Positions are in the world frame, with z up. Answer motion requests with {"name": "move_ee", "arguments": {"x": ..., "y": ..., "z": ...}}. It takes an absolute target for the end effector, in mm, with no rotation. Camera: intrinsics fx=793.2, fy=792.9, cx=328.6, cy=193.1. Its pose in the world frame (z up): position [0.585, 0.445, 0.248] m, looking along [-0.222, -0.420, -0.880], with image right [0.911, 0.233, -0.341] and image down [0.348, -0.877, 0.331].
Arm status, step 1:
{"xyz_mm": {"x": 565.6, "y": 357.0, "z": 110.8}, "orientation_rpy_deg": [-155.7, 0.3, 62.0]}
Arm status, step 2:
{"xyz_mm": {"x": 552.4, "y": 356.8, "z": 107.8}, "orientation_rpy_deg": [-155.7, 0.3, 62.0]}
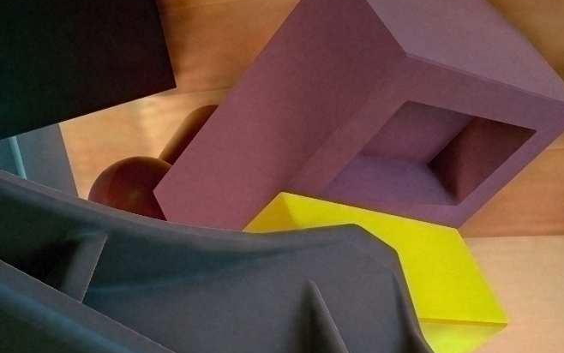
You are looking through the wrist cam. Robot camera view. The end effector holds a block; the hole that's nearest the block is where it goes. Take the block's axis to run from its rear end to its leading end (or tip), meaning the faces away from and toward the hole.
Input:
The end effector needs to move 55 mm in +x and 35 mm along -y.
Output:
{"name": "move_ee", "arguments": {"x": 607.4, "y": 321.8, "z": 107.8}}
